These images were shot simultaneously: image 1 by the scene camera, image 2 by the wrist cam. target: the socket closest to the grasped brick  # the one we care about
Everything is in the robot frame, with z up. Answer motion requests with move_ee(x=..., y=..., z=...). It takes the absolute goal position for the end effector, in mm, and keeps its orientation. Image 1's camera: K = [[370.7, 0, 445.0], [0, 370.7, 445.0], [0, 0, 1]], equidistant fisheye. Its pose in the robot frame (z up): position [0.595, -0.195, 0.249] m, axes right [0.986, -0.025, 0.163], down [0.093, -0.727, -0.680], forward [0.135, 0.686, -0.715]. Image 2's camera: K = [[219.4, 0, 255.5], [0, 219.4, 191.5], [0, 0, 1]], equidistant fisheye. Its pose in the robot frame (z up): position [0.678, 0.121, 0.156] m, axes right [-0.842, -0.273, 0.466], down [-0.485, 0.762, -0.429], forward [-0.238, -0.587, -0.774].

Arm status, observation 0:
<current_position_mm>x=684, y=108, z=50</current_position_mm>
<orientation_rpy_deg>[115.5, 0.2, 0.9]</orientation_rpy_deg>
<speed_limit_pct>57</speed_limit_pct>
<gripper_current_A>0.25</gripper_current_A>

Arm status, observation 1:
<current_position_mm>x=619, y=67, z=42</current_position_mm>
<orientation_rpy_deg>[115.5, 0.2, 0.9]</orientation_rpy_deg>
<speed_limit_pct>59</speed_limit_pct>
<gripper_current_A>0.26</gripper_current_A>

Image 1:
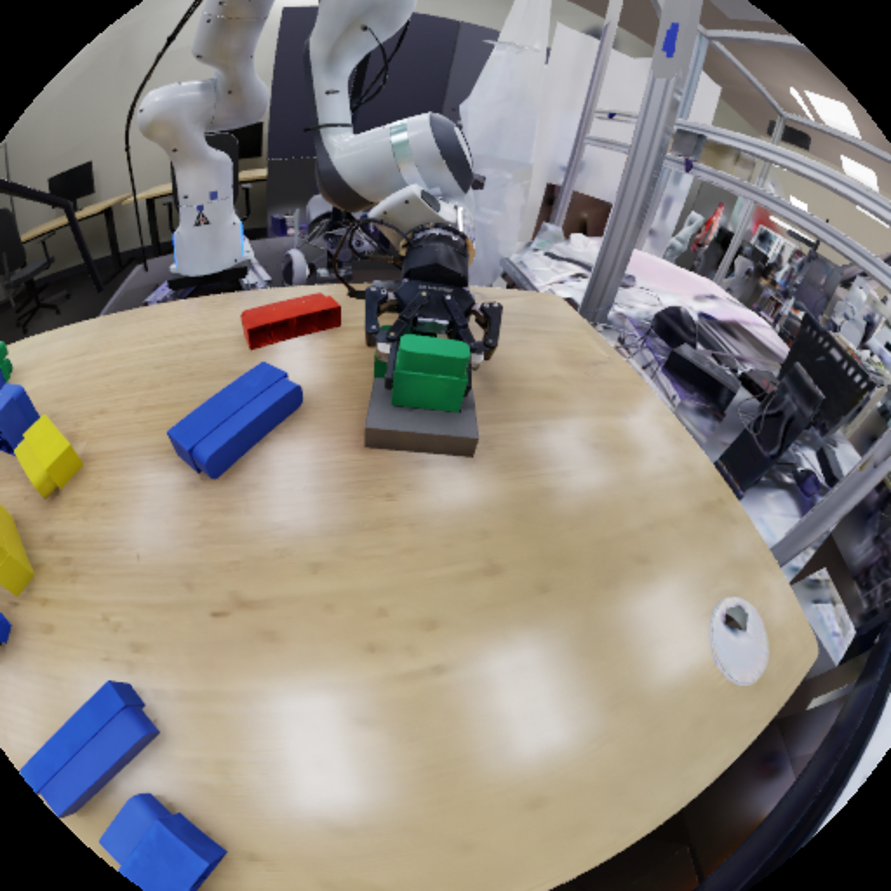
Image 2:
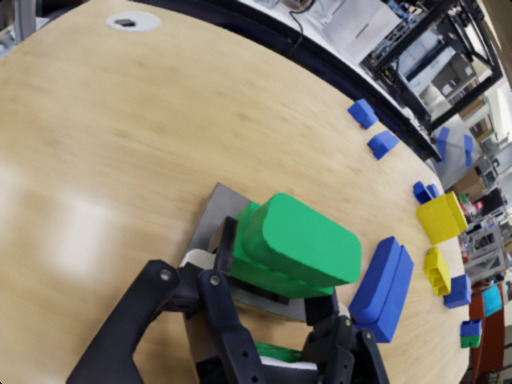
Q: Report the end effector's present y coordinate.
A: 67 mm

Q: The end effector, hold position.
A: move_ee(x=619, y=67, z=42)

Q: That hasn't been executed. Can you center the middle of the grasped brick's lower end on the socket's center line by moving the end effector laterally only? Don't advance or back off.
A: move_ee(x=621, y=71, z=42)
